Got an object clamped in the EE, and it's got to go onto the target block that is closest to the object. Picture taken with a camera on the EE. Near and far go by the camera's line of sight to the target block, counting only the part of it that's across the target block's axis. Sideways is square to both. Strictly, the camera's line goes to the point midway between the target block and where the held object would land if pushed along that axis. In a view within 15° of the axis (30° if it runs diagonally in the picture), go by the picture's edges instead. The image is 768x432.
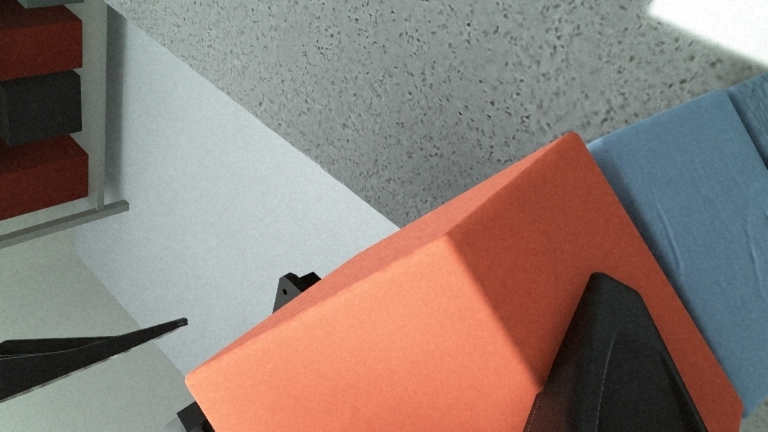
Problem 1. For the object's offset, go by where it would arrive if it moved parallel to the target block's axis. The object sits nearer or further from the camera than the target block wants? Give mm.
Nearer, 5 mm.

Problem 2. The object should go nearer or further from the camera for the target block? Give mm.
Further, 5 mm.

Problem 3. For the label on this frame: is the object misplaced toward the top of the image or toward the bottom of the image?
Top

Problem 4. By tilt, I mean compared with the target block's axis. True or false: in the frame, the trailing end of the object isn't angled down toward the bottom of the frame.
False

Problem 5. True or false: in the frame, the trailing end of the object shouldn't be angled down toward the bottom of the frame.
True

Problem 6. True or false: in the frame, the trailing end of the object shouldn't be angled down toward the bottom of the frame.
True

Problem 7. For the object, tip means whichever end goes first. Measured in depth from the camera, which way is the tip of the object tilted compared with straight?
Away from the camera

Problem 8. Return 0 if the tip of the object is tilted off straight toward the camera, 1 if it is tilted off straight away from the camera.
1

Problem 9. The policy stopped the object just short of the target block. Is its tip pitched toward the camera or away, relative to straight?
Its tip is pitched away from the camera.
